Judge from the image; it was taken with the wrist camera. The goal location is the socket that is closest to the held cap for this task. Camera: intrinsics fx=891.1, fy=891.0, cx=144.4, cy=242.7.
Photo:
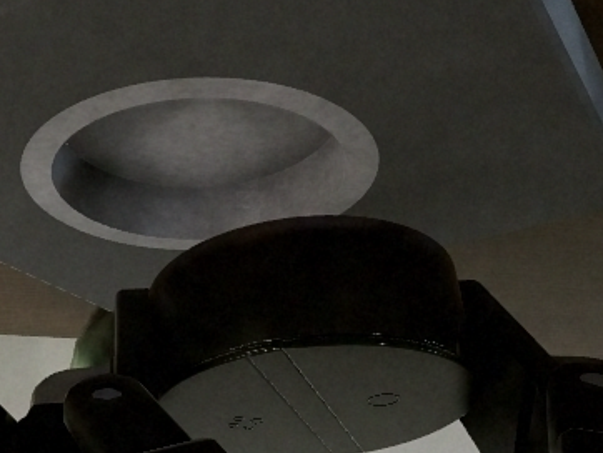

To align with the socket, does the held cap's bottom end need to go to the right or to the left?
Left
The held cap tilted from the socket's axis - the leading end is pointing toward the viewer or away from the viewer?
Away
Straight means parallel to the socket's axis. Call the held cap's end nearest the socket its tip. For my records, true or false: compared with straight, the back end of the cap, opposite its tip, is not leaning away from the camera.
True
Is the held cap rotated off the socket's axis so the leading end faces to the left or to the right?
Left
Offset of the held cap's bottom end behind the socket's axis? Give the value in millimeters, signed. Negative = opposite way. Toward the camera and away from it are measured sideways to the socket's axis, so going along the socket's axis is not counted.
-0.7
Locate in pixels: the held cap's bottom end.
[298, 296]
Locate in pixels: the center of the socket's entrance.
[197, 179]
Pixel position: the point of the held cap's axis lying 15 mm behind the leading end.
[307, 372]
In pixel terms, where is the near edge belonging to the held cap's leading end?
[302, 215]
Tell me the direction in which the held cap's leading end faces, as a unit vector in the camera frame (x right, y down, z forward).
[-0.02, -0.86, 0.52]
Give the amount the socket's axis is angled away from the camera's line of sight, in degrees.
62
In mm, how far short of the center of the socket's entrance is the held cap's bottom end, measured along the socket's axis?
25.8 mm
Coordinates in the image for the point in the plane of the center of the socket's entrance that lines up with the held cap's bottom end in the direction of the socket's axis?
[289, 172]
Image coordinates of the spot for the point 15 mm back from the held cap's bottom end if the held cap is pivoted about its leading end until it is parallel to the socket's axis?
[303, 375]
